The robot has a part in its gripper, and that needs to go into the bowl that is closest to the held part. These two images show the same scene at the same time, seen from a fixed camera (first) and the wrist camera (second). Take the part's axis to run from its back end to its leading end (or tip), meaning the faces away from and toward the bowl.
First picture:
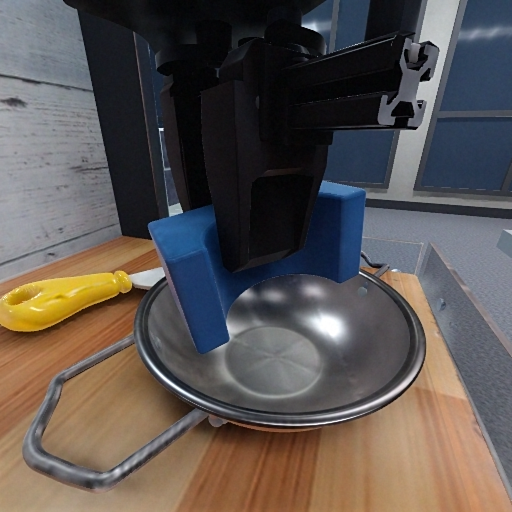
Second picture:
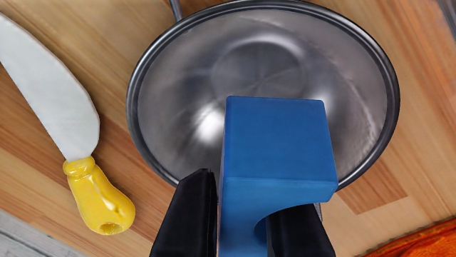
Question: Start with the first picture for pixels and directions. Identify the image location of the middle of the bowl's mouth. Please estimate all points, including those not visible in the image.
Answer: [276, 296]
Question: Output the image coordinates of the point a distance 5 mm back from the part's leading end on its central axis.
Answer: [265, 276]
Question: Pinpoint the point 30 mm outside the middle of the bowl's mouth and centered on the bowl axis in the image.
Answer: [280, 218]
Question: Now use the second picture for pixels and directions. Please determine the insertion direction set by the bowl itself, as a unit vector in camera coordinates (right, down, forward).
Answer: [0.03, -0.67, 0.74]
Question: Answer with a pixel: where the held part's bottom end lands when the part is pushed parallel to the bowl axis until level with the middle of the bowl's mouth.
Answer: [263, 139]
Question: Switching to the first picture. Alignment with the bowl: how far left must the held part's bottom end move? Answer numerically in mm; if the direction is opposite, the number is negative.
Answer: -3.6
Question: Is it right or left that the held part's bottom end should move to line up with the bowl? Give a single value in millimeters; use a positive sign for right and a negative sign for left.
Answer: 3.6
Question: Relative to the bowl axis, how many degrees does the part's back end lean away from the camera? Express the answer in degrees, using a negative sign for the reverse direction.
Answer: -7
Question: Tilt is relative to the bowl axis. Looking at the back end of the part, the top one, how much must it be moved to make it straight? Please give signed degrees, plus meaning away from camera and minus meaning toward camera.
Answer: +7°
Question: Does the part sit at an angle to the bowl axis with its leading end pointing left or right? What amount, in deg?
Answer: 8° right
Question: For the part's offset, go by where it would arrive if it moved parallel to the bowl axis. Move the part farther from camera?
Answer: Yes
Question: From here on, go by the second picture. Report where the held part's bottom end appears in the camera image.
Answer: [263, 151]
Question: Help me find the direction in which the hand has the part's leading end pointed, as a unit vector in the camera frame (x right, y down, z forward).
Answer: [0.02, -0.79, 0.61]
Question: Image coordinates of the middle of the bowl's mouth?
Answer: [260, 128]
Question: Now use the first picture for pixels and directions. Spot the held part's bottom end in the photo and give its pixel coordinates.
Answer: [266, 288]
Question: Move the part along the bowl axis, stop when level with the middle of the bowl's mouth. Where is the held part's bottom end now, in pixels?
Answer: [266, 302]
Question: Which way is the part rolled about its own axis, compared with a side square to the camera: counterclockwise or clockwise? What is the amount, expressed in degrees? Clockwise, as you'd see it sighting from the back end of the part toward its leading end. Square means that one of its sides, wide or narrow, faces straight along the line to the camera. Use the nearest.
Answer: 26° counterclockwise
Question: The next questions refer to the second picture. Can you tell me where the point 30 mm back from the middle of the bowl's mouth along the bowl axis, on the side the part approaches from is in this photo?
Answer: [263, 194]
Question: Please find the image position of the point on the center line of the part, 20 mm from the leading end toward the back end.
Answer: [265, 201]
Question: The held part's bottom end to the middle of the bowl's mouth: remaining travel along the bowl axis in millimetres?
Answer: 6.1 mm
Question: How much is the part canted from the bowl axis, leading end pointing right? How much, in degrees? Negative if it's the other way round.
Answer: 0
